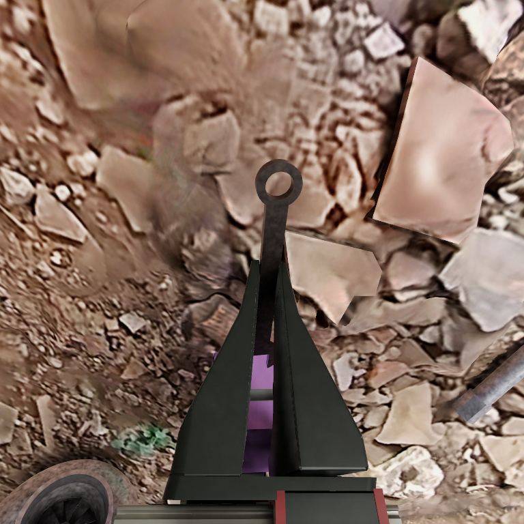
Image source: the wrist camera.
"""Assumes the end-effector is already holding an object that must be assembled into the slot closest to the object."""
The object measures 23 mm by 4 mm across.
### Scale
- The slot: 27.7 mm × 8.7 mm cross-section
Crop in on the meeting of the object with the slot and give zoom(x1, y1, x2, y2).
zoom(160, 230, 360, 430)
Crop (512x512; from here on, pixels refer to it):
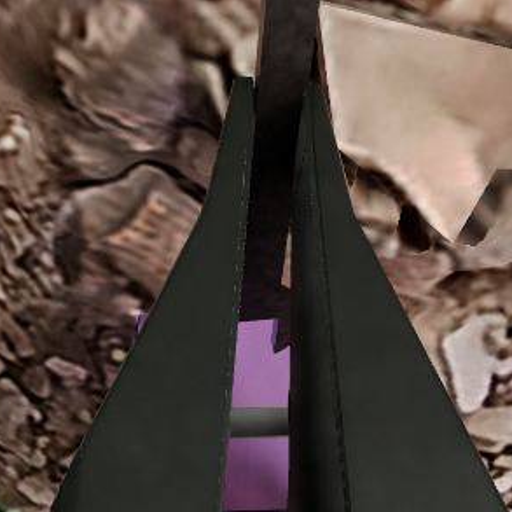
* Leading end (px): (251, 349)
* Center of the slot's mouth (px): (240, 422)
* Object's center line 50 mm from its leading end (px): (268, 195)
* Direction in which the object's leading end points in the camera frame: [-0.07, 0.82, 0.57]
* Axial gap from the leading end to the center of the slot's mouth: 22.9 mm
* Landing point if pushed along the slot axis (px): (249, 422)
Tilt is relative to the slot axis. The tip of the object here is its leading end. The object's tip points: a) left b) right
a
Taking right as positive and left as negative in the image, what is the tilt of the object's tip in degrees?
-3°
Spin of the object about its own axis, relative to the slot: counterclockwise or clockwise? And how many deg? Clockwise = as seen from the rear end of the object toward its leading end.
Counterclockwise, 7 deg
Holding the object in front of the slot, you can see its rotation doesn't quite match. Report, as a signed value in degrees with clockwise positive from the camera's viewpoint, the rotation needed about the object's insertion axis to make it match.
+7 degrees
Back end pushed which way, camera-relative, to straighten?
Away from the camera.
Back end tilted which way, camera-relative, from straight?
Toward the camera.
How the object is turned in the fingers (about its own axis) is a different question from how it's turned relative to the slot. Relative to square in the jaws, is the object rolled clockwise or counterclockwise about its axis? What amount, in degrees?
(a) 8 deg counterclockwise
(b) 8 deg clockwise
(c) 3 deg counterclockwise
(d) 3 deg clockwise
a
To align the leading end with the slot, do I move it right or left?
Left
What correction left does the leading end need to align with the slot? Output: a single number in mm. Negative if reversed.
+2.4
